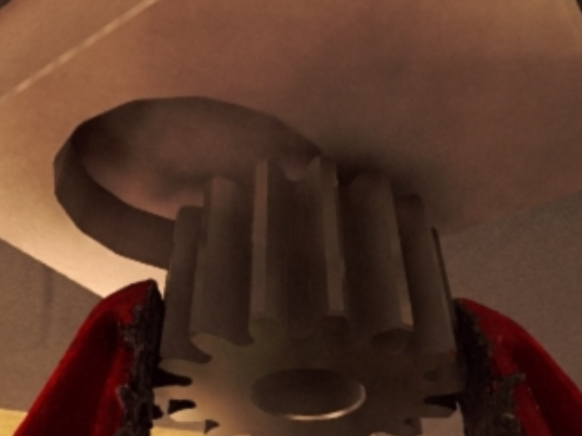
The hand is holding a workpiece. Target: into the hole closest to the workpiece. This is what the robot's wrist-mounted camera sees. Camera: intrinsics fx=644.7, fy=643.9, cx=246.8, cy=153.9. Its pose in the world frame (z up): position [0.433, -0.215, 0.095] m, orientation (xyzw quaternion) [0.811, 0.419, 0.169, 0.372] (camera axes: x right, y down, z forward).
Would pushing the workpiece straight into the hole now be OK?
Not yet. Swing the workpiece's rear end 3° away from the camera, pivoting on its leading end. Move the workpiece 17 mm left and 8 mm towards the camera. Then guide it straight in.

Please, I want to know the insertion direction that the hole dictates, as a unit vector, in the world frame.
[0.00, 0.00, -1.00]

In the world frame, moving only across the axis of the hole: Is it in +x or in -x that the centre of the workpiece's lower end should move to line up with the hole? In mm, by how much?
17 mm -x

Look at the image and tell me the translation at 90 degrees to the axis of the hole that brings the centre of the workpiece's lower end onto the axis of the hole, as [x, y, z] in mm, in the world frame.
[-16.7, -8.9, 0.0]
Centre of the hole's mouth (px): [195, 199]
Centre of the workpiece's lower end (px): [302, 245]
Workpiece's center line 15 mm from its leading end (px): [304, 328]
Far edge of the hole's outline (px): [200, 274]
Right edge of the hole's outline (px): [337, 205]
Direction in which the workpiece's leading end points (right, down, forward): [0.04, -0.71, 0.71]
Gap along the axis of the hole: 2 mm
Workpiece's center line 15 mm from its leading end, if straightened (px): [304, 331]
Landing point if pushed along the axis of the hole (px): [301, 233]
